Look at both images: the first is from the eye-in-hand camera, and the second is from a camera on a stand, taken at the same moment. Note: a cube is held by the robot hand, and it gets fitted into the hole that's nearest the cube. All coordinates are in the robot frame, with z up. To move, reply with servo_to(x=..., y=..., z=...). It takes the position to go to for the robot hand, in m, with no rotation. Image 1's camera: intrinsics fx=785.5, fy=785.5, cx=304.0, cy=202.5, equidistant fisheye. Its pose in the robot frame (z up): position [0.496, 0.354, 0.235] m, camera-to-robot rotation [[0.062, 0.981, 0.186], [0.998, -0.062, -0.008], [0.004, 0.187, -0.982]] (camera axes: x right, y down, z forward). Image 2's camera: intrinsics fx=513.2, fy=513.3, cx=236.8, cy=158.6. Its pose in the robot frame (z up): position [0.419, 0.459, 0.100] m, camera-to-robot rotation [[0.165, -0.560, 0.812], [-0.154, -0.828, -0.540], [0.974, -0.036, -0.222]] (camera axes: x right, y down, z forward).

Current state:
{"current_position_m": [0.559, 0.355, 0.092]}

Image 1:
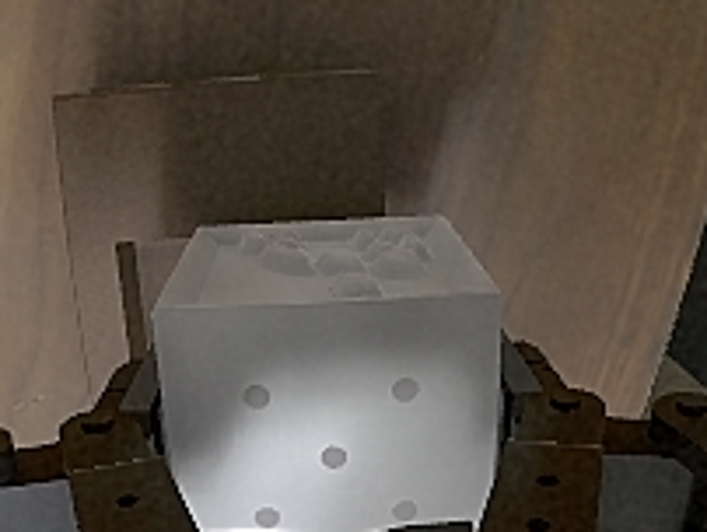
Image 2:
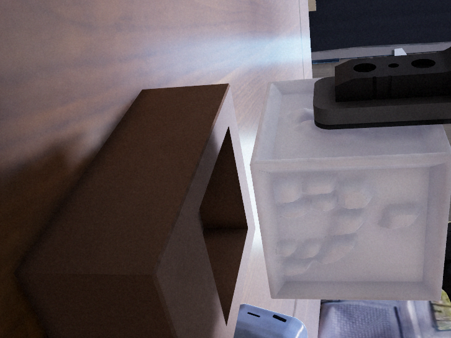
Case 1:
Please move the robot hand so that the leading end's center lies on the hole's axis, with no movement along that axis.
servo_to(x=0.566, y=0.332, z=0.092)
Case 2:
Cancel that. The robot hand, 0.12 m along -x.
servo_to(x=0.439, y=0.355, z=0.092)
